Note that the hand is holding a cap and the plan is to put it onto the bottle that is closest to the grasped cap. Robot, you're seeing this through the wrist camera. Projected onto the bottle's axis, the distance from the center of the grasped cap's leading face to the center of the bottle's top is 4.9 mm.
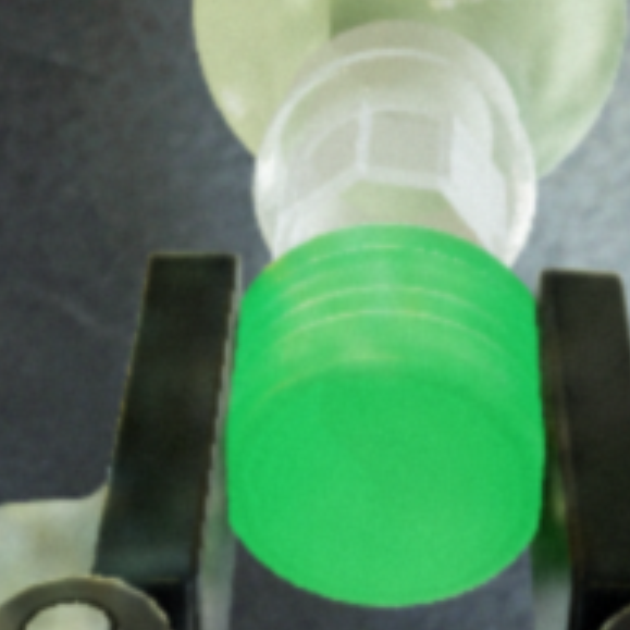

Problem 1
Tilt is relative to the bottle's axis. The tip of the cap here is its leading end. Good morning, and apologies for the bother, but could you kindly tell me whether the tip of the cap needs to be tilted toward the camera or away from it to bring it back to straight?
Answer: Away
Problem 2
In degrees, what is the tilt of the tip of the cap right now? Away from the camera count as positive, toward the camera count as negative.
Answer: -10°
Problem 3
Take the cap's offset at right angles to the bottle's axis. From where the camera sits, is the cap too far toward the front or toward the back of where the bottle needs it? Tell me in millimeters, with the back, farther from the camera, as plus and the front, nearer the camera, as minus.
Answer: +3.5 mm
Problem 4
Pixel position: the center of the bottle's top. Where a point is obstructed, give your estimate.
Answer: (386, 274)
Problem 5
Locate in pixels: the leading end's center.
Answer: (390, 341)
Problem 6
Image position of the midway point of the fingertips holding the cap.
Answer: (384, 353)
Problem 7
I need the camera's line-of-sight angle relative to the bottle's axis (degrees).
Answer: 26
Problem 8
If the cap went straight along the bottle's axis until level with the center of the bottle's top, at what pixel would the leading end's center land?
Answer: (392, 313)
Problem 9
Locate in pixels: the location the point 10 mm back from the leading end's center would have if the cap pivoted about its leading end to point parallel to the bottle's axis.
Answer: (385, 401)
